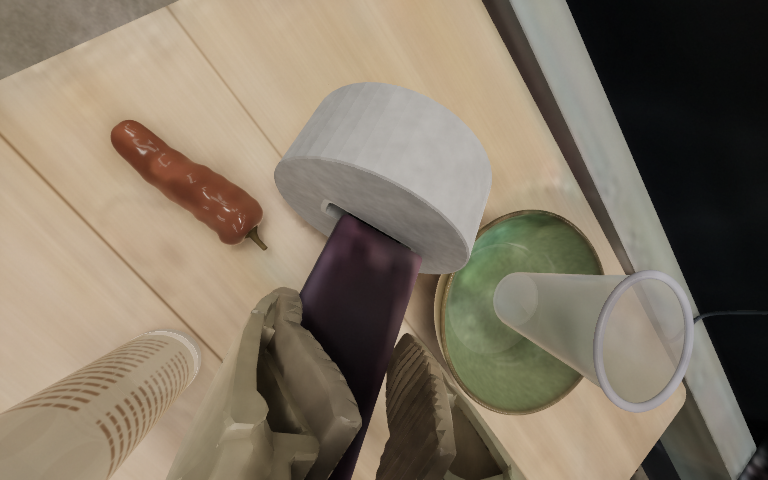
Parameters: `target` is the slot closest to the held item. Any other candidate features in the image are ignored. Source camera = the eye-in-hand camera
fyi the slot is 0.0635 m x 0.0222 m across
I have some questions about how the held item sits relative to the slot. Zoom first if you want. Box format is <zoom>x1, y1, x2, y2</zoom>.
<zoom>240, 130, 480, 370</zoom>
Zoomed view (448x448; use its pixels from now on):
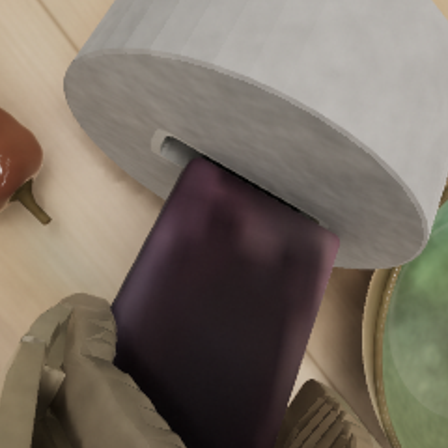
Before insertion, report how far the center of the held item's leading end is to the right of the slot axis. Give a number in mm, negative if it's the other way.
10.5
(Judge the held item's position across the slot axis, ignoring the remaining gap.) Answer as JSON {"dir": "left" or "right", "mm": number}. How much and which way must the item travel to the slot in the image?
{"dir": "left", "mm": 10.5}
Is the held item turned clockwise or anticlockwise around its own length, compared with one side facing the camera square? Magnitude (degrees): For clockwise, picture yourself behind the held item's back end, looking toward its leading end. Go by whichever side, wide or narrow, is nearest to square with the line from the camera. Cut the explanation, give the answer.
15.6 degrees clockwise
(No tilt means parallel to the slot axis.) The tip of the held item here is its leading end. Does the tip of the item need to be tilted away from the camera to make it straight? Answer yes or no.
no
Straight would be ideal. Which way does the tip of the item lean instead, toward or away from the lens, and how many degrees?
Away from the lens, 4.9°
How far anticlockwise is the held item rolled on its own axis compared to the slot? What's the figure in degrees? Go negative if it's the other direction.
-0.4
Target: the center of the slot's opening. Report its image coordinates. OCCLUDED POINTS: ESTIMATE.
(238, 187)
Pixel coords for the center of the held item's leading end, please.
(262, 203)
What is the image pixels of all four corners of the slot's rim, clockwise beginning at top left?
(167, 133), (323, 222), (296, 231), (156, 152)
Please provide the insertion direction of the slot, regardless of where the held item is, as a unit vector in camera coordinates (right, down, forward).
[0.39, -0.86, 0.34]
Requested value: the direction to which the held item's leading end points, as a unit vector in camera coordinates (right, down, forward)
[0.35, -0.84, 0.42]
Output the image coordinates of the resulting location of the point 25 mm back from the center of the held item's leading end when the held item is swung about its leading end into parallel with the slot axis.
(235, 264)
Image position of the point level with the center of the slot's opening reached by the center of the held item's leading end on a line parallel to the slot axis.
(264, 199)
